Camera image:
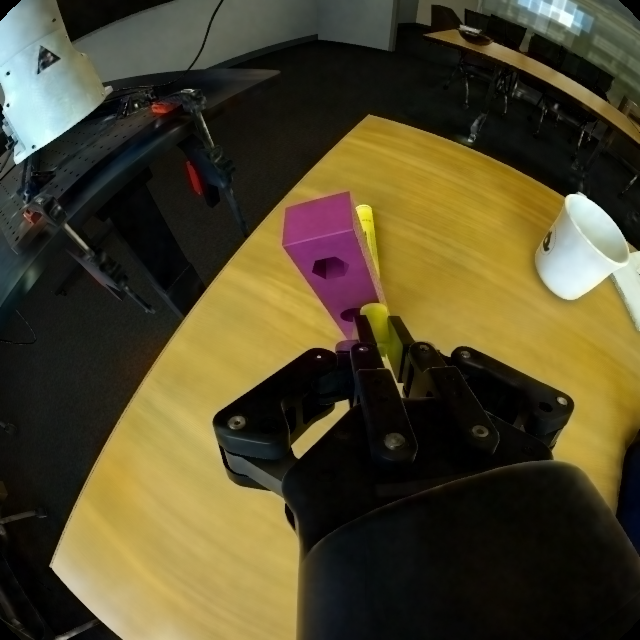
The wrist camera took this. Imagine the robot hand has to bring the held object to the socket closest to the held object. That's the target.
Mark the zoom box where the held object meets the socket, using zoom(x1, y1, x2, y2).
zoom(310, 250, 430, 370)
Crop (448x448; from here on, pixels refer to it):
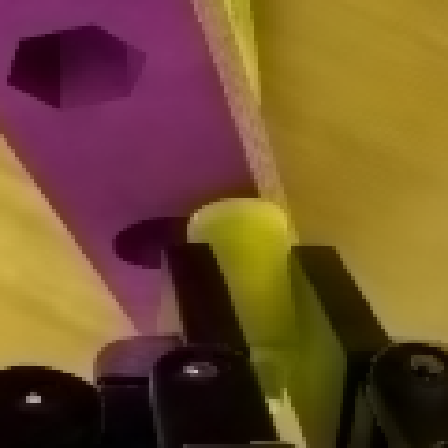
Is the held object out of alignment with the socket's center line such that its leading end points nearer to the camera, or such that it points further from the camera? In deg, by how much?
further, 3 deg
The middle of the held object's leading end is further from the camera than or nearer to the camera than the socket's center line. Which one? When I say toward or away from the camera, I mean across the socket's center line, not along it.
nearer
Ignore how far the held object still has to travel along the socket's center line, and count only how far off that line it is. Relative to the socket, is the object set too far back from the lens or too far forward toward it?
Too far forward toward the lens, 7.6 mm.
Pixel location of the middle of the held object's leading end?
(236, 223)
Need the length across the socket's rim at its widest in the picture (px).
114 px
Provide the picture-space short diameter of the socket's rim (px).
52 px
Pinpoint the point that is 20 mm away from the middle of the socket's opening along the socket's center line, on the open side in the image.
(176, 355)
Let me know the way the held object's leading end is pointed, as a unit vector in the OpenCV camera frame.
[0.01, -0.87, 0.49]
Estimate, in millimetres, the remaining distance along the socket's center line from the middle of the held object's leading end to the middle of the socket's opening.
1.2 mm
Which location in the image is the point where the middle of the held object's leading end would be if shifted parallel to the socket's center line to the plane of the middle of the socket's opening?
(236, 217)
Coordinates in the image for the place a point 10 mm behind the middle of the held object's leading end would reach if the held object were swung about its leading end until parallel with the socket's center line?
(242, 280)
